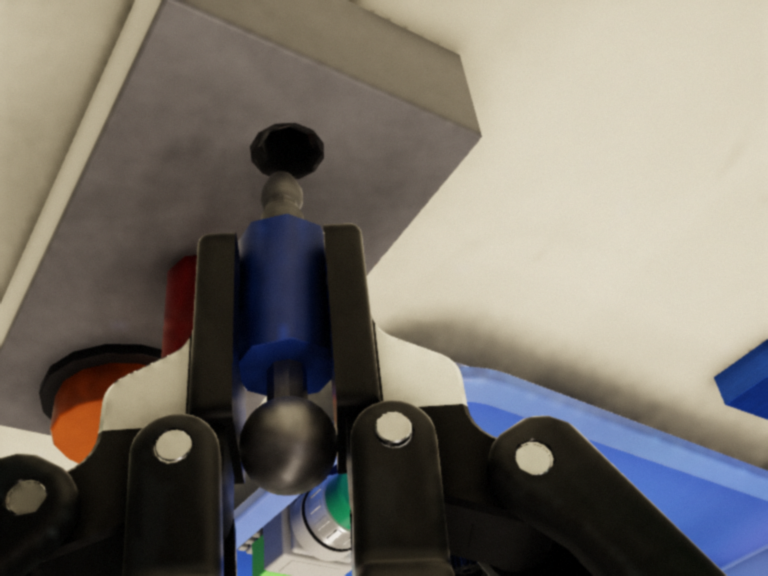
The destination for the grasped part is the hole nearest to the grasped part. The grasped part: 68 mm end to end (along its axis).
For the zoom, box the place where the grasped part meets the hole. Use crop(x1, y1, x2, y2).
crop(180, 10, 460, 290)
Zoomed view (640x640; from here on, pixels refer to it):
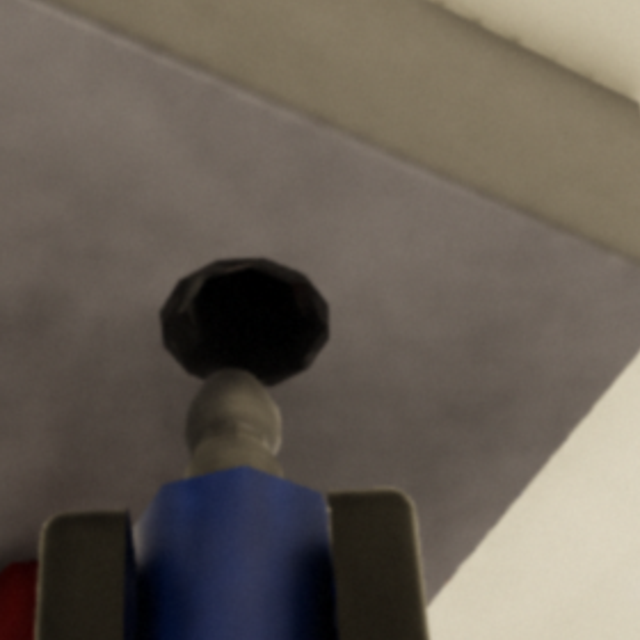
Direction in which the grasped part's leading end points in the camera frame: [-0.09, -0.75, 0.65]
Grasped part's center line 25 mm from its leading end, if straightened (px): (240, 603)
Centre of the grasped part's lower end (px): (231, 388)
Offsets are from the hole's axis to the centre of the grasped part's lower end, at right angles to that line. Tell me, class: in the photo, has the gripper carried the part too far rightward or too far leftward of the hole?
It has carried it too far leftward.
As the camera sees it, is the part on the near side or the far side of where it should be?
the near side
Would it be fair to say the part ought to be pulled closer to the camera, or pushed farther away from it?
pushed
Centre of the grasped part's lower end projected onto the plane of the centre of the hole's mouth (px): (228, 304)
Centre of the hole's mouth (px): (245, 325)
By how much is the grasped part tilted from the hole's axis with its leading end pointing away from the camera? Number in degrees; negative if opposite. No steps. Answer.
0
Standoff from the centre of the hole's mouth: 11 mm
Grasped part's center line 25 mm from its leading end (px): (237, 605)
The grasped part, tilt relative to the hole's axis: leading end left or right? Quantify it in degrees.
Right, 1°
